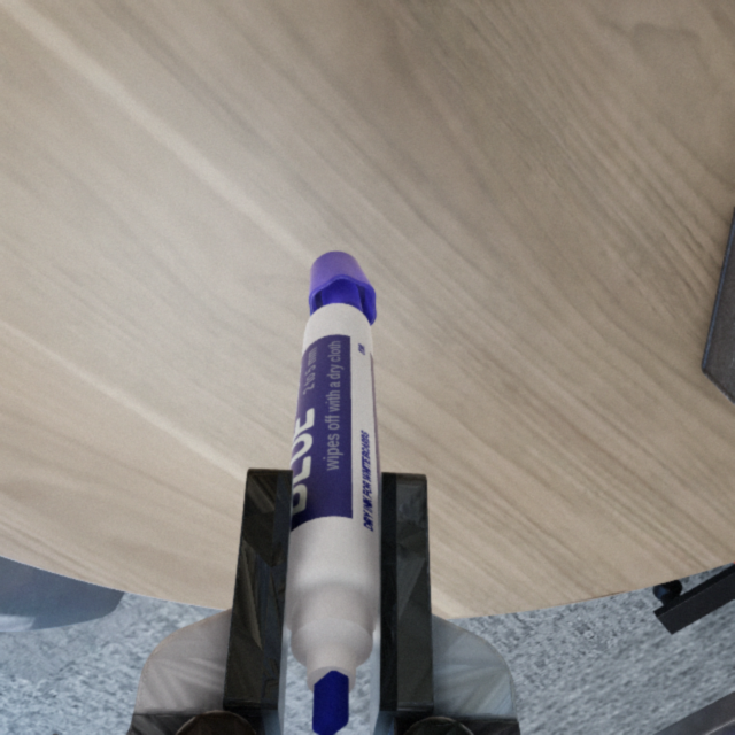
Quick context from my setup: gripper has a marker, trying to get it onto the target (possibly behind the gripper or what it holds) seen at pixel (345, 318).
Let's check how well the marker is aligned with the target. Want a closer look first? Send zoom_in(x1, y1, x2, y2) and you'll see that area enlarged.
zoom_in(250, 270, 390, 410)
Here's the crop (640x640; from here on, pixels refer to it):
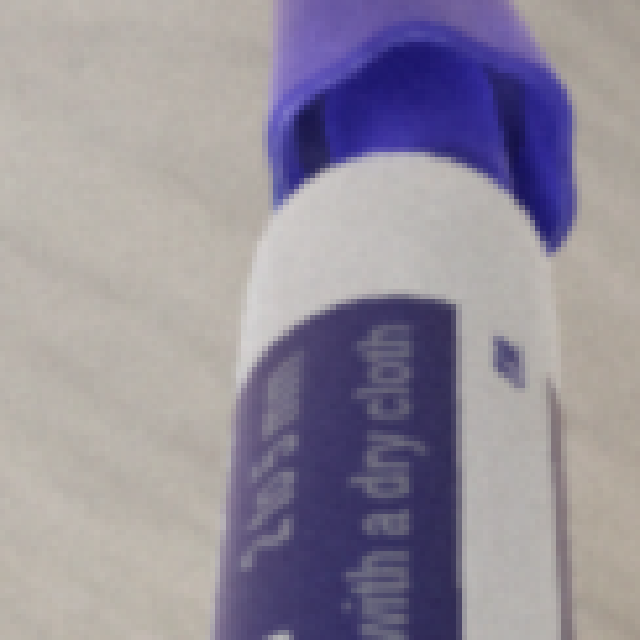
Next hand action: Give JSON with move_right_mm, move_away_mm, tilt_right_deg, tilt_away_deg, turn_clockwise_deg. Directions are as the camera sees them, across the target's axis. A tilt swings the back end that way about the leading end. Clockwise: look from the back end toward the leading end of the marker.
{"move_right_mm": 2.6, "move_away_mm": 0.2, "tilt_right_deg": 6, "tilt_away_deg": 2, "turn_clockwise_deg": 0}
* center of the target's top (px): (434, 220)
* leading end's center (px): (401, 286)
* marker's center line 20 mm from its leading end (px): (397, 466)
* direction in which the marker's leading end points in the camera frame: [-0.02, -0.51, 0.86]
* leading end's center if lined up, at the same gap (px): (447, 279)
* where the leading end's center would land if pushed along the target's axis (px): (389, 227)
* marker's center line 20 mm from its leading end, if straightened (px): (437, 468)
